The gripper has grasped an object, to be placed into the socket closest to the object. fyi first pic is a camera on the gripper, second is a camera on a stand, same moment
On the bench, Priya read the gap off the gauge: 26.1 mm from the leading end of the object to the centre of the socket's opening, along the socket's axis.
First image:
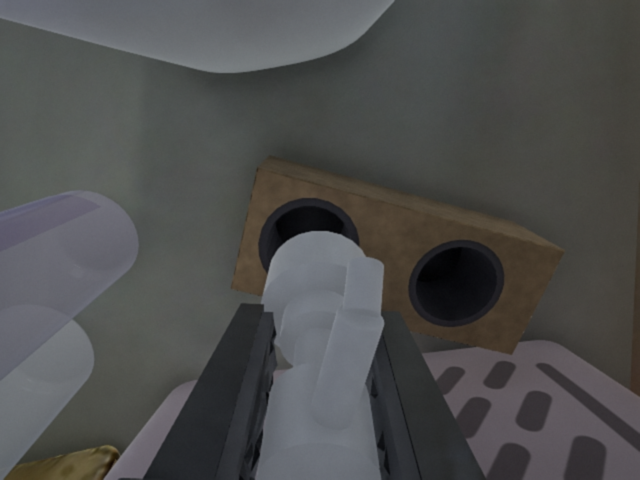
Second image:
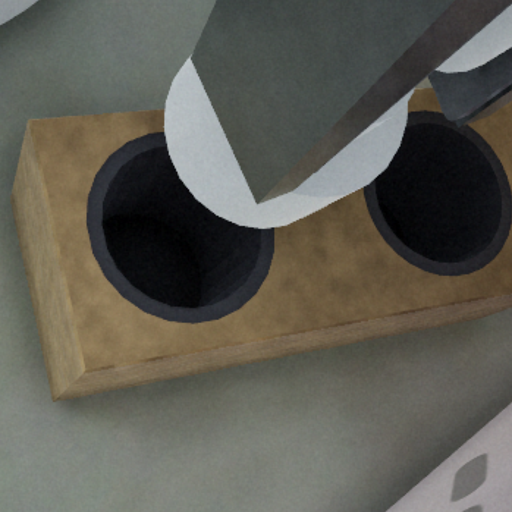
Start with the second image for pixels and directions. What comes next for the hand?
Swing the object's tail end 4 degrees toward the top of the picture, pivoting on its leading end. Shift the object 2 mm to the left and 3 mm toward the bottom of the picture. Then slide it straight in.
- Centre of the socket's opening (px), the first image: (309, 248)
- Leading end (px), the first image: (319, 276)
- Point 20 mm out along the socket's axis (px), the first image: (308, 274)
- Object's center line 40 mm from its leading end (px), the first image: (322, 407)
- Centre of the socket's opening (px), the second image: (183, 225)
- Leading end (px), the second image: (254, 134)
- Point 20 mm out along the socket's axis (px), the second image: (227, 175)
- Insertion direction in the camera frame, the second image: [-0.28, 0.16, 0.95]
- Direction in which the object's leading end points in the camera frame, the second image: [-0.31, 0.09, 0.95]
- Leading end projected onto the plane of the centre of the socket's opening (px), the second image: (192, 207)
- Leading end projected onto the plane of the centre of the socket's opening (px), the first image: (318, 241)
